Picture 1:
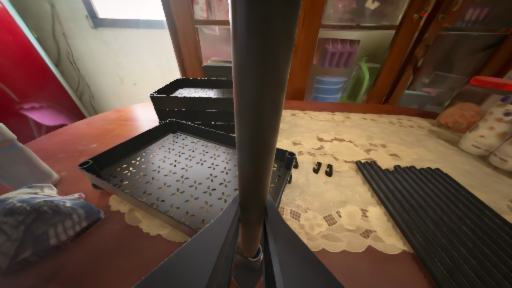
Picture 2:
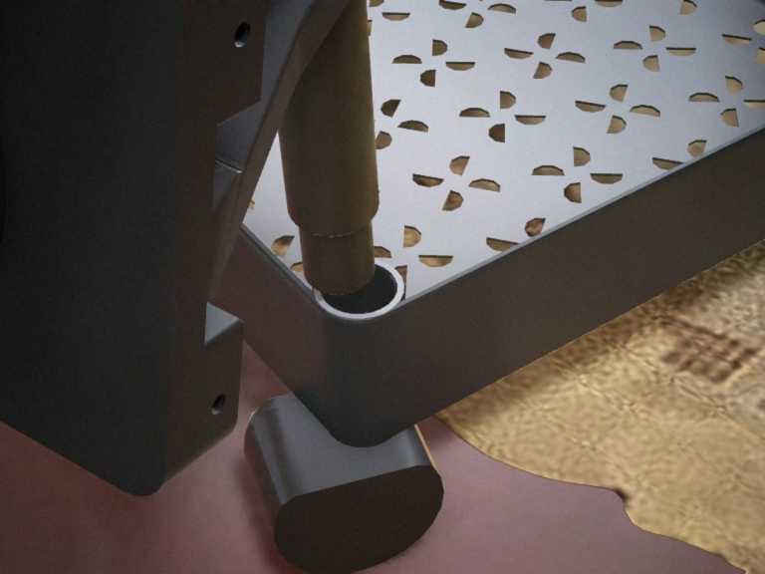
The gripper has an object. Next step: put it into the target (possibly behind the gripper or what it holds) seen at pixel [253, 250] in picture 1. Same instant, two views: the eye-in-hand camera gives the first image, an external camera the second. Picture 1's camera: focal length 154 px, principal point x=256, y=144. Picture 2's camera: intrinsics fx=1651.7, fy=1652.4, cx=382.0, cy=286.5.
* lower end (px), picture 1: x=249, y=249
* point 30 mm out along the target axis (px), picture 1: x=254, y=236
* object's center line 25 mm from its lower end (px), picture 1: x=250, y=241
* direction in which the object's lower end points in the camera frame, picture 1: [-0.05, 0.76, 0.65]
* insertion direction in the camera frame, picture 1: [-0.03, 0.81, 0.58]
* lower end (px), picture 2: x=339, y=270
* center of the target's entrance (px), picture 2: x=358, y=287
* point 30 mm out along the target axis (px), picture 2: x=354, y=162
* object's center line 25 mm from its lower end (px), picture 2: x=330, y=173
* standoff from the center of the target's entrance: 3.2 mm
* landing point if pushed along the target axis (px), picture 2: x=339, y=283
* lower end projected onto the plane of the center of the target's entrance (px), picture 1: x=249, y=251
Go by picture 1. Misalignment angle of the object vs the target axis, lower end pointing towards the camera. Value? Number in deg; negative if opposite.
-5
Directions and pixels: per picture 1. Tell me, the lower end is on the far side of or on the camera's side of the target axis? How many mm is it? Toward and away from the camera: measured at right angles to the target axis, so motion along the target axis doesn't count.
camera's side, 0.9 mm
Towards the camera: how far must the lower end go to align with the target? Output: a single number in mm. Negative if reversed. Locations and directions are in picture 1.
-0.9
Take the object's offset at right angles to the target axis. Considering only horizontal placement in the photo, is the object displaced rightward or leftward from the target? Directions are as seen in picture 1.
It's displaced leftward.
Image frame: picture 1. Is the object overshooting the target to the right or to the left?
left
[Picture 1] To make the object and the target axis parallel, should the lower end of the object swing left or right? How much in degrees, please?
right, 1°
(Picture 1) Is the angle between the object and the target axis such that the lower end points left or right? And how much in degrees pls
left, 1°
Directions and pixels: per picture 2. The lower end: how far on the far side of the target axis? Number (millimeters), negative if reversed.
1.4
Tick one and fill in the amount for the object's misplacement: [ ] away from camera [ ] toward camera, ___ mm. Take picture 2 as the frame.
Away from camera, 1.4 mm
